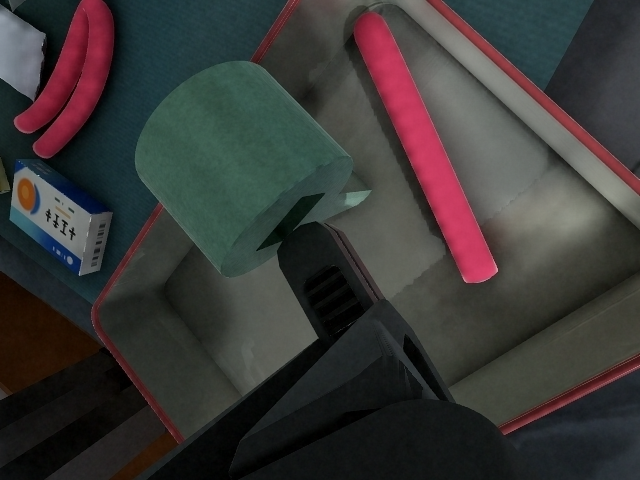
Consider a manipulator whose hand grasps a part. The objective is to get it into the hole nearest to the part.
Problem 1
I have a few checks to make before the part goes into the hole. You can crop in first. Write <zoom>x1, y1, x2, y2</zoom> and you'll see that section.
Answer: <zoom>220, 170, 390, 340</zoom>
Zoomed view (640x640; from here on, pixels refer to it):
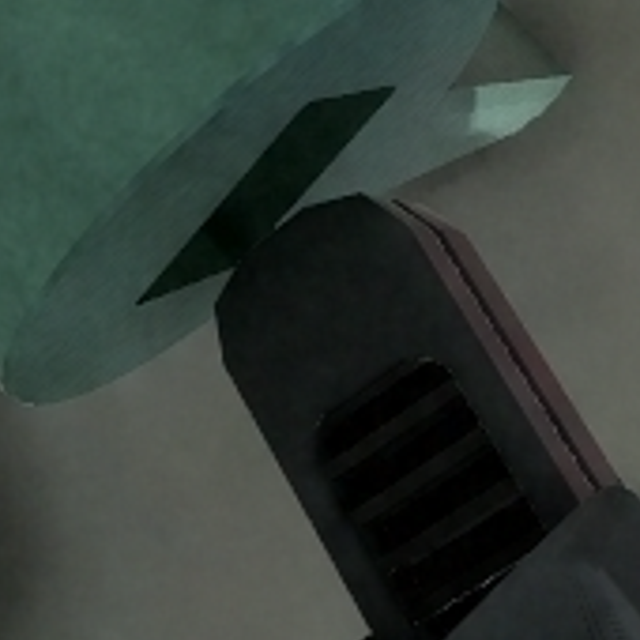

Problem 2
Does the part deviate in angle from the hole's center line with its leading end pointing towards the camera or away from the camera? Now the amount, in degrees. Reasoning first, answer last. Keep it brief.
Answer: If it were straight, the part would be seen about 79° from end-on
It's seen about 72° from end-on
Its tail end leans 79 - 72 = 7° towards the camera, so its leading end points away from the camera
Final answer: 7 degrees away

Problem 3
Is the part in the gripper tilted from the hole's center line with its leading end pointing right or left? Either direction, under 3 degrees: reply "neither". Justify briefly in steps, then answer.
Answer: Leading end at (310, 234)
30 mm back along its center line: (482, 527)
If it were straight, that would be at (539, 485)
The difference has a component of 68.6 px left
At about 11.73 px/mm, that's 68.6 / 11.73 = 5.8 mm
Its tail end leans asin(5.8 / 30) = 11° that way, so its leading end points right
Final answer: Right

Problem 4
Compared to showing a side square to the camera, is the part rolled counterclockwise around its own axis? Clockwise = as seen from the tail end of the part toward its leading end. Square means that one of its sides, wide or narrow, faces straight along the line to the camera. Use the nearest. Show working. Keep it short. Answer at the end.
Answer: Across its leading end, its midline runs from (252, 278) to (370, 188)
Square to the camera, that would run from (241, 274) to (378, 194)
So it's rolled about 22° counterclockwise
Final answer: Yes

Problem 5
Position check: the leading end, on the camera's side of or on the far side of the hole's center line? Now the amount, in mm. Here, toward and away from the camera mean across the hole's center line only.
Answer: 0.3 mm to the far side

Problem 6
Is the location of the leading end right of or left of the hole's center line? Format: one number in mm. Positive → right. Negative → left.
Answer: 0.2

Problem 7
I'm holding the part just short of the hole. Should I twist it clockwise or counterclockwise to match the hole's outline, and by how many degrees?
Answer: Counterclockwise, 8 degrees.

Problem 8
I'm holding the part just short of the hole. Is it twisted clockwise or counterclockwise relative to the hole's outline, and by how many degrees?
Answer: Clockwise, 8 degrees.

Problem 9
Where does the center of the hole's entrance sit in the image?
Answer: (269, 192)

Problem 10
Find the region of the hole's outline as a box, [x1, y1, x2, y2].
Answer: [130, 83, 402, 308]

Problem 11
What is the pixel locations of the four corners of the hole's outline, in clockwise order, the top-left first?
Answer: (306, 102), (402, 83), (241, 264), (130, 308)

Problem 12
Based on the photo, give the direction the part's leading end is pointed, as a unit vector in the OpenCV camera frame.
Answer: [-0.50, -0.83, 0.27]
